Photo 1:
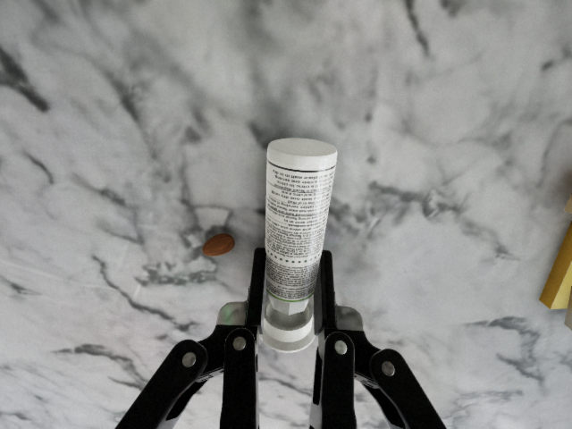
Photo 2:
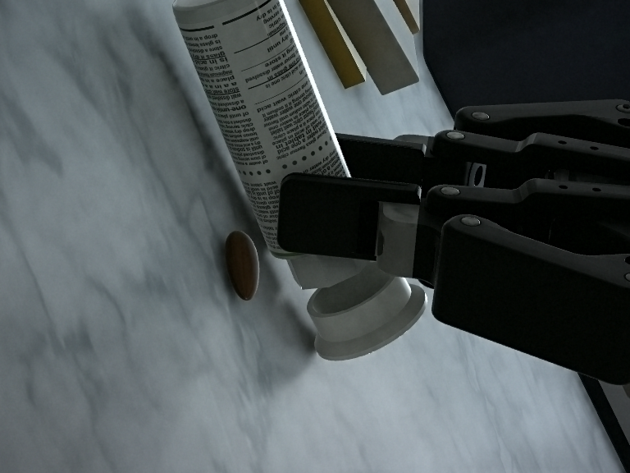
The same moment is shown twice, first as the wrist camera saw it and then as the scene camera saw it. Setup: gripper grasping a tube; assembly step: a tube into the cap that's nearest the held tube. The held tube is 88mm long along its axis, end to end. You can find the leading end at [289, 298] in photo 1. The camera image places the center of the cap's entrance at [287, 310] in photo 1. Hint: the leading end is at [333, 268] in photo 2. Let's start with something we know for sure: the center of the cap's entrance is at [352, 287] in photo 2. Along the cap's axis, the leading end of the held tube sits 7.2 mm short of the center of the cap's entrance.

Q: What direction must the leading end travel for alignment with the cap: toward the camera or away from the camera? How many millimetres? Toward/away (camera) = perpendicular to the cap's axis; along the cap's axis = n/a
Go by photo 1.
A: Toward, 2.2 mm
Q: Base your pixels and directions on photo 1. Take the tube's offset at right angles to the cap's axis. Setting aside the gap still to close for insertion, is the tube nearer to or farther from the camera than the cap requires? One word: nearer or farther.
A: farther
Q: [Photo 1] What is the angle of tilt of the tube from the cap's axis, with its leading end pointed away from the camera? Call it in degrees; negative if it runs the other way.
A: 6
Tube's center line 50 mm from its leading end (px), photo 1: [295, 225]
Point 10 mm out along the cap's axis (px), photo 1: [288, 297]
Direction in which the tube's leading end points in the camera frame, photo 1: [-0.06, 0.87, 0.49]
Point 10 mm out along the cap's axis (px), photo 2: [336, 258]
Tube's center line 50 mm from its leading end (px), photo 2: [271, 111]
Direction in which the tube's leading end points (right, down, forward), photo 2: [0.34, 0.86, 0.37]
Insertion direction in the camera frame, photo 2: [0.44, 0.82, 0.37]
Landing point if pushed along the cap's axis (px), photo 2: [345, 289]
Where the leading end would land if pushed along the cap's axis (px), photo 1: [288, 307]
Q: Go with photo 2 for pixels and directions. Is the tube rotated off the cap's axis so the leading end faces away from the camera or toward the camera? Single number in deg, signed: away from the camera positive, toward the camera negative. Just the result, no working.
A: 0
